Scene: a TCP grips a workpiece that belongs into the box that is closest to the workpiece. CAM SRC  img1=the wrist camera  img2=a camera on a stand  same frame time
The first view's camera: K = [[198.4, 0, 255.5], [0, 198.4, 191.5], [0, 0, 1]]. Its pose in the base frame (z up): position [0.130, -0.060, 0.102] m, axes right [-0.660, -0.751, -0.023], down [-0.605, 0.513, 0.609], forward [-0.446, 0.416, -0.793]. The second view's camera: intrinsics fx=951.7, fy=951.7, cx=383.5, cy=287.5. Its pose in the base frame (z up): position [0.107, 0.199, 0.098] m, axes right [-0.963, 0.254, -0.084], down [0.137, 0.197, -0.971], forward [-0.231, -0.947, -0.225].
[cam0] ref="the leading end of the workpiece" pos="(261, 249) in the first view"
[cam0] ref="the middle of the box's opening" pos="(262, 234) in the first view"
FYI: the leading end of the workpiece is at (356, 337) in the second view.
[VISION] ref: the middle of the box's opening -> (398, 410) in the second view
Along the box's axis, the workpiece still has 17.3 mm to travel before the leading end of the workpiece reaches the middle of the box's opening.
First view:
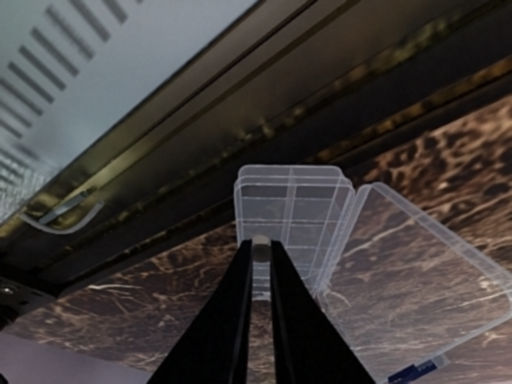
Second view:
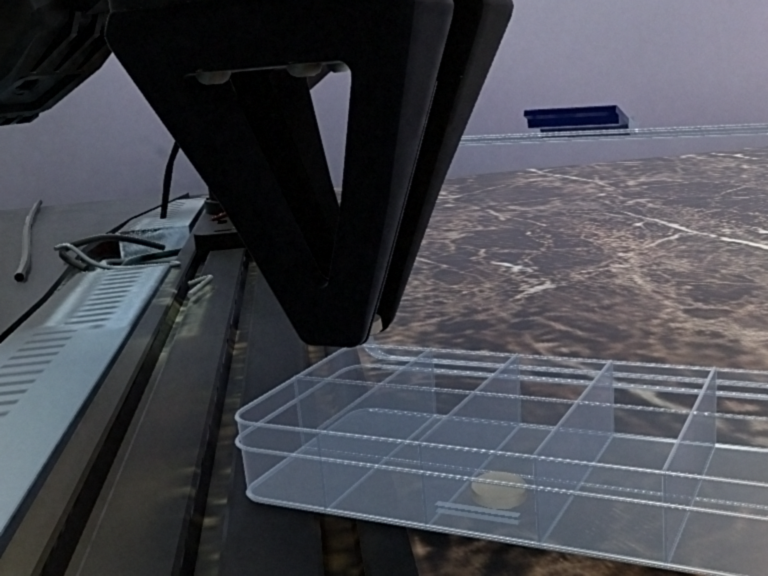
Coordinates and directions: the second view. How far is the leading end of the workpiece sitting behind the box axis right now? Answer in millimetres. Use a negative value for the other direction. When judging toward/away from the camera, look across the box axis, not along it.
3.2
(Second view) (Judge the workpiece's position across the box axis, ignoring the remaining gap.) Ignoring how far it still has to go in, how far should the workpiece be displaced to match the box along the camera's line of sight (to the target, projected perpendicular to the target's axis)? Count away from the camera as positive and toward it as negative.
-3.2 mm
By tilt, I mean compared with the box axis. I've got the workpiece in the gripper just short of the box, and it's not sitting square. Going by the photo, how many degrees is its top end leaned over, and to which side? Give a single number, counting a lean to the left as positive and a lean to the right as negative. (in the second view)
3.7°
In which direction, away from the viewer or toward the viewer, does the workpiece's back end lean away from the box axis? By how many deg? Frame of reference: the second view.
1.2 deg away
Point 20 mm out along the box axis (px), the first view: (263, 263)
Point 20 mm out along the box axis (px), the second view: (391, 326)
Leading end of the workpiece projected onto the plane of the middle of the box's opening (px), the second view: (363, 409)
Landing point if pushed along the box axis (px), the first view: (261, 224)
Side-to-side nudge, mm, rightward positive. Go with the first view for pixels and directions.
0.8 mm
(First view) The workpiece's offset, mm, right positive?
-0.8 mm
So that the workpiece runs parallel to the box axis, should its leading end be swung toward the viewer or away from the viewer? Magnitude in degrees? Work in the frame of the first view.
3.9 deg toward
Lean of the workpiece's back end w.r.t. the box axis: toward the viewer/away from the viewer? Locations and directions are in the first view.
Toward
